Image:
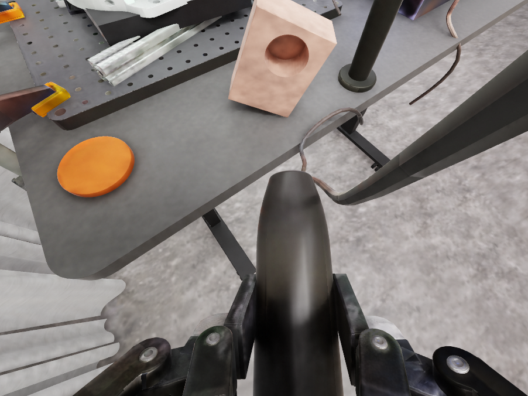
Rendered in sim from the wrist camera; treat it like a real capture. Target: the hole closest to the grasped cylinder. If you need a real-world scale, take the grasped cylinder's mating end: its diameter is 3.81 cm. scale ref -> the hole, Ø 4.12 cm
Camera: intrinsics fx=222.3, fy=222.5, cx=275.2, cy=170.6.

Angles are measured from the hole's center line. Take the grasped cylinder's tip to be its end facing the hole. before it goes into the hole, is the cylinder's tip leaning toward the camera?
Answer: yes
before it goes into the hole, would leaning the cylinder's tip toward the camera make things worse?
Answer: yes
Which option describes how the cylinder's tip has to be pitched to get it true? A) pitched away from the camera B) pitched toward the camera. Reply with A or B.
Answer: A
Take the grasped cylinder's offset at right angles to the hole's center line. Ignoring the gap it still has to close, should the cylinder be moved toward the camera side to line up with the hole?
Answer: No
